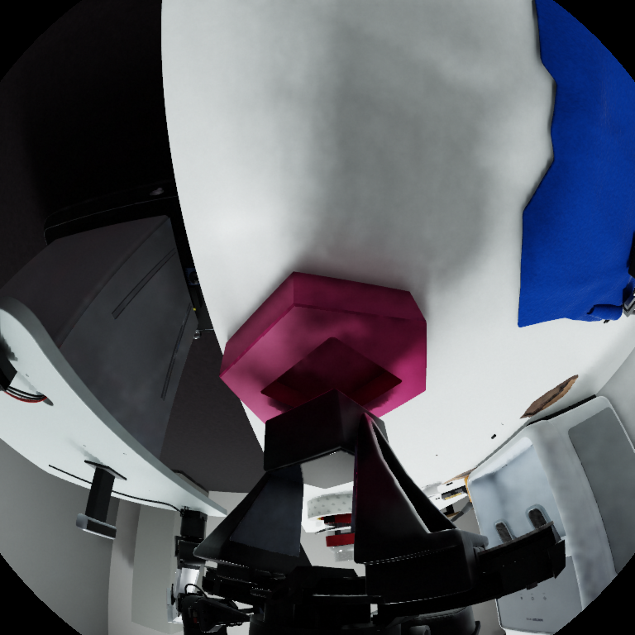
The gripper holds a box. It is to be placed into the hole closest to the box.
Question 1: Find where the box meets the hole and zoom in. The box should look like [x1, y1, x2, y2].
[210, 270, 480, 540]
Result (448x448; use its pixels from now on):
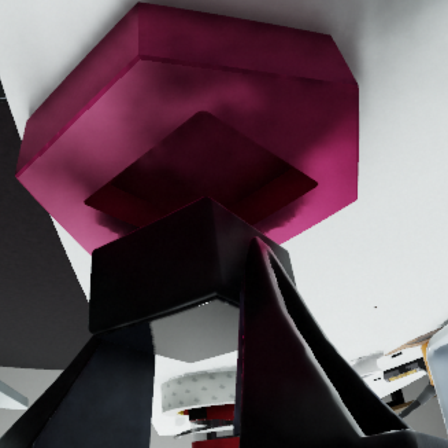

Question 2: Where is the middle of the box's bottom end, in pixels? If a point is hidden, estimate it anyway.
(193, 251)

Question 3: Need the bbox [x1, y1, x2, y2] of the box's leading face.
[89, 191, 289, 292]

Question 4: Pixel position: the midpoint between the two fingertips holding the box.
(193, 266)

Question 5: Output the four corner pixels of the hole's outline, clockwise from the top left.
(81, 202), (202, 108), (320, 184), (204, 252)

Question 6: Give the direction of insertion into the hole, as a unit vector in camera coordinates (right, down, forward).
[-0.07, -0.65, 0.76]

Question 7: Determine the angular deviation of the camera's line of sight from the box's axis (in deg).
61

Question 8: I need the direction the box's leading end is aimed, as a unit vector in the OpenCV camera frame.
[-0.06, -0.63, 0.77]

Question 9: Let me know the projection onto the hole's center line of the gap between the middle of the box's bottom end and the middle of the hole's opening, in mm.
8

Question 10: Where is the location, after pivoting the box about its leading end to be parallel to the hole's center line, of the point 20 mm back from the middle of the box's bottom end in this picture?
(199, 306)

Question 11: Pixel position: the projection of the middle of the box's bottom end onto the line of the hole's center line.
(206, 217)

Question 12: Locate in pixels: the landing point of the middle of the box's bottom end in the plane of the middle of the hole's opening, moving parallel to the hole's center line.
(191, 231)

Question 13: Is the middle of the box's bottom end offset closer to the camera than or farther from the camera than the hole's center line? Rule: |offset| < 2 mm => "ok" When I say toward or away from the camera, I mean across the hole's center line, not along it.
farther

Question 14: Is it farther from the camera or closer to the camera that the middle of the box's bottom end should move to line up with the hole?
closer

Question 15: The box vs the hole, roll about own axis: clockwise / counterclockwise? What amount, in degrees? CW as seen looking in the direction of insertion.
8 deg clockwise

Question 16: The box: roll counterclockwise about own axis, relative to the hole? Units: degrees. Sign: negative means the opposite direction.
-8

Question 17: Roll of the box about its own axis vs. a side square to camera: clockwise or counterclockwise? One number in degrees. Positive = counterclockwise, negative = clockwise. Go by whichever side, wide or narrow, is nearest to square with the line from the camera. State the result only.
35

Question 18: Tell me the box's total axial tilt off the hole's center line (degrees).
1
